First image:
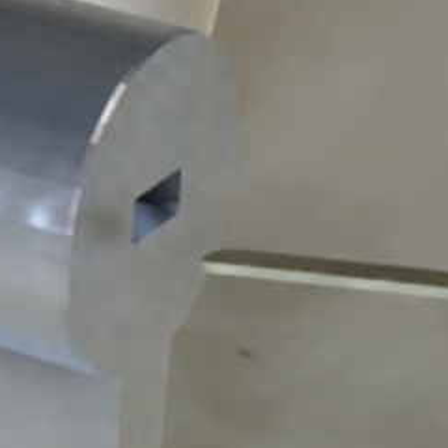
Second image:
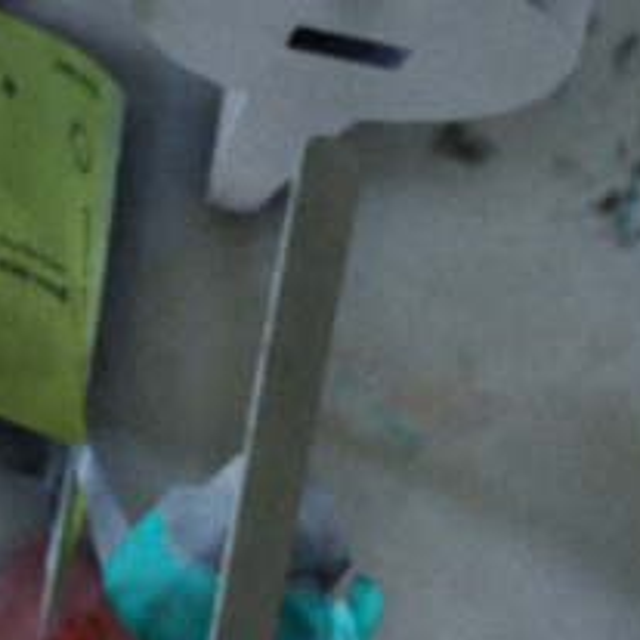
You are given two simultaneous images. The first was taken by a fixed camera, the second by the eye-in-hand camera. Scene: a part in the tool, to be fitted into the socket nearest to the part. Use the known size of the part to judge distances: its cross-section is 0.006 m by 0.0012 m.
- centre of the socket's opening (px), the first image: [156, 206]
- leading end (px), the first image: [208, 259]
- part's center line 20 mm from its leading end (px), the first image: [382, 278]
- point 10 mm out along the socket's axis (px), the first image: [243, 230]
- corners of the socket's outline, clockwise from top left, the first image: [134, 200], [181, 166], [178, 212], [131, 246]
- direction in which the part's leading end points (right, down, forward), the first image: [-0.85, -0.11, 0.51]
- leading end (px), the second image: [334, 140]
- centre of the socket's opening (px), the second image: [347, 48]
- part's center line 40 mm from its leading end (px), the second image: [252, 584]
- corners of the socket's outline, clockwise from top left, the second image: [296, 24], [414, 50], [396, 71], [284, 46]
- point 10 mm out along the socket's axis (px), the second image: [322, 179]
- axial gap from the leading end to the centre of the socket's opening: 0.6 cm
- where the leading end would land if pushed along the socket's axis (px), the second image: [348, 71]
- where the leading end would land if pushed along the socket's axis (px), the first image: [160, 245]
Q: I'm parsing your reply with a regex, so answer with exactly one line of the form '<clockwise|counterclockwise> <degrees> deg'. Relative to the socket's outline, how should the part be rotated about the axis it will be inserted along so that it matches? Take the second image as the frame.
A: counterclockwise 8 deg
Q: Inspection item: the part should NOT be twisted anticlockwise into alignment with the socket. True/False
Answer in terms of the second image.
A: False
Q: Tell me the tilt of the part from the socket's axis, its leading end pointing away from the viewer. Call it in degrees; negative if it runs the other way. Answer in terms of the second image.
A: 10
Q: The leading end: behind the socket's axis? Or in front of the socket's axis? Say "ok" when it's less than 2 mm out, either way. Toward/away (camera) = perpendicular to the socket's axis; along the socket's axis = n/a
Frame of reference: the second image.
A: behind
